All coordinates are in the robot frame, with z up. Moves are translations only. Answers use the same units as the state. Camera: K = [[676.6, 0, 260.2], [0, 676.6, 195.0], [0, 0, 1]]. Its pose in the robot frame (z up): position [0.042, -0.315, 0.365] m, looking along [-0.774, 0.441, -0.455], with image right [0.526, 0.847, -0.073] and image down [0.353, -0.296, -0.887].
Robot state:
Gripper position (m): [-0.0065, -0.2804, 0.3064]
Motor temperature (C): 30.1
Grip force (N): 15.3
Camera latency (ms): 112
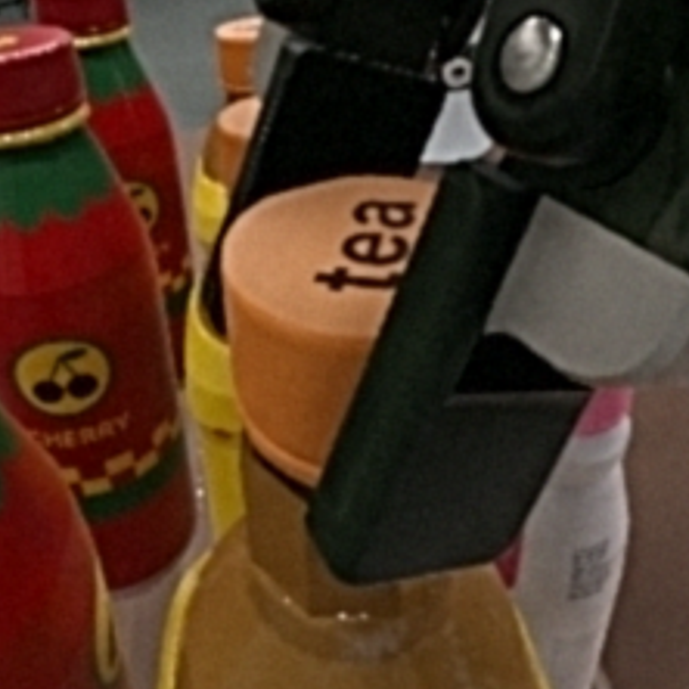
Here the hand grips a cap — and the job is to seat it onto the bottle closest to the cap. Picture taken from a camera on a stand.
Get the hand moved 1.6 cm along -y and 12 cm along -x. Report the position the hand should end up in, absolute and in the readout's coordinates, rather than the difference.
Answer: [-0.1265, -0.2964, 0.3064]
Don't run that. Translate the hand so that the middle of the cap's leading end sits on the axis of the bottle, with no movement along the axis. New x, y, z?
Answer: [-0.0055, -0.2846, 0.3064]
